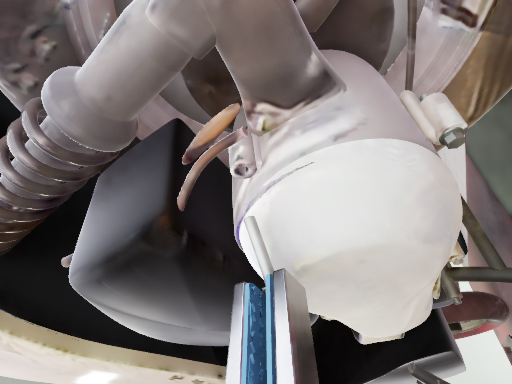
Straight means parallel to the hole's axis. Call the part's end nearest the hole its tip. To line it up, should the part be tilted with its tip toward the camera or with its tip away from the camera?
Tilt it 17° with its tip away from the camera.

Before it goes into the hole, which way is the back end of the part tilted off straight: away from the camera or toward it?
The back end is tilted 17° away from the camera.

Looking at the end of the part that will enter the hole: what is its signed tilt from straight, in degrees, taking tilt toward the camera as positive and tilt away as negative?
17°

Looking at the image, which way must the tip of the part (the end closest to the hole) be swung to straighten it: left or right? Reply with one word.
right

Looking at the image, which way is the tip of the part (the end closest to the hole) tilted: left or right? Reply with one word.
left
